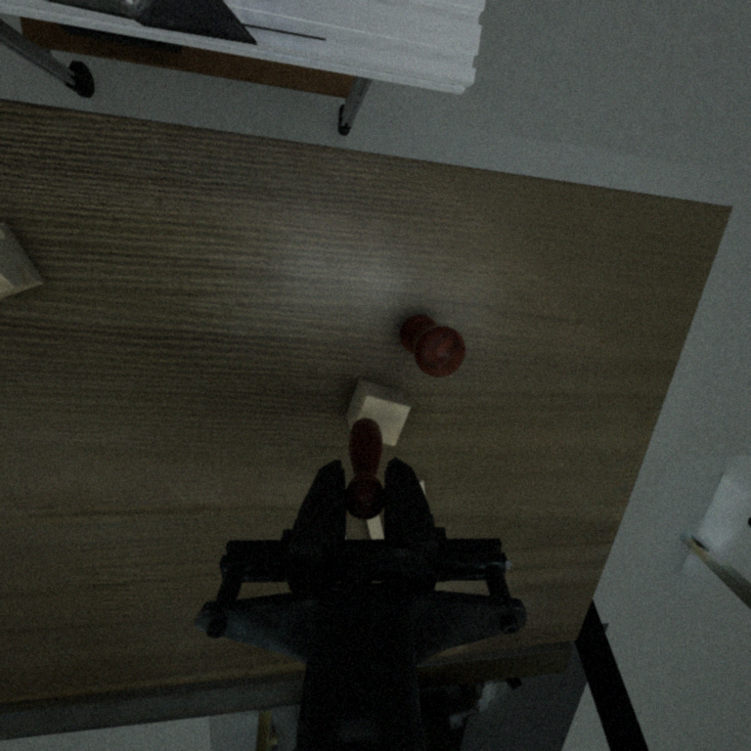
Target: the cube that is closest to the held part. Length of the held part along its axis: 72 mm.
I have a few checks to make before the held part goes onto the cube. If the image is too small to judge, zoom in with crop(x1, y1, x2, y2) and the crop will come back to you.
crop(260, 360, 410, 510)
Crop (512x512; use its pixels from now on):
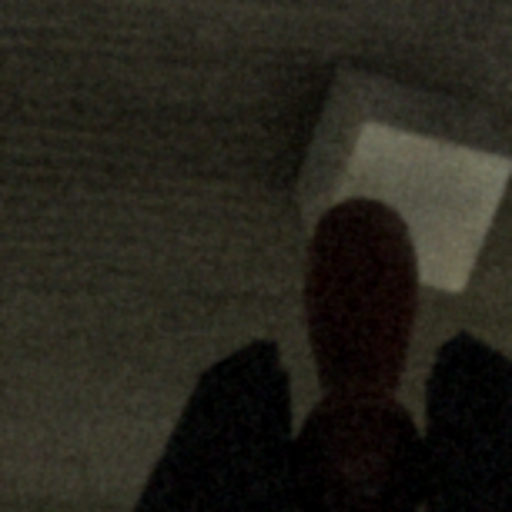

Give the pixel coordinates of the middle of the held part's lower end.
(361, 240)

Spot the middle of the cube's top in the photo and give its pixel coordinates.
(415, 211)

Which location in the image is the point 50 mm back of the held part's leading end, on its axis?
(359, 407)

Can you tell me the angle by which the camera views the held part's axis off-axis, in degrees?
27 deg

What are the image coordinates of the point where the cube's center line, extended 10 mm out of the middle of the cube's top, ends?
(426, 236)

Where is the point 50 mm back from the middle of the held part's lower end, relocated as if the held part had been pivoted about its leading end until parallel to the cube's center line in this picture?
(417, 406)

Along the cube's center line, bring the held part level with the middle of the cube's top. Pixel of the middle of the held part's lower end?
(353, 215)

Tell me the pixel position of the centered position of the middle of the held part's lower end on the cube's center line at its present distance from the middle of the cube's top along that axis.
(425, 235)

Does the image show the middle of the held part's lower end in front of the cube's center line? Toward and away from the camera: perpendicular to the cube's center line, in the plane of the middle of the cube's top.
yes

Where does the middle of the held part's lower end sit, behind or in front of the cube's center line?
in front

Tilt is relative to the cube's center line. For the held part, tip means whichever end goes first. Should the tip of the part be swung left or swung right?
It should be swung left.

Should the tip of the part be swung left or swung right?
It should be swung left.

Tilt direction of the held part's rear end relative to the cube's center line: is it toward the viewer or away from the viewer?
toward

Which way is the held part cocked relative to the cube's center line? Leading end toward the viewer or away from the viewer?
away
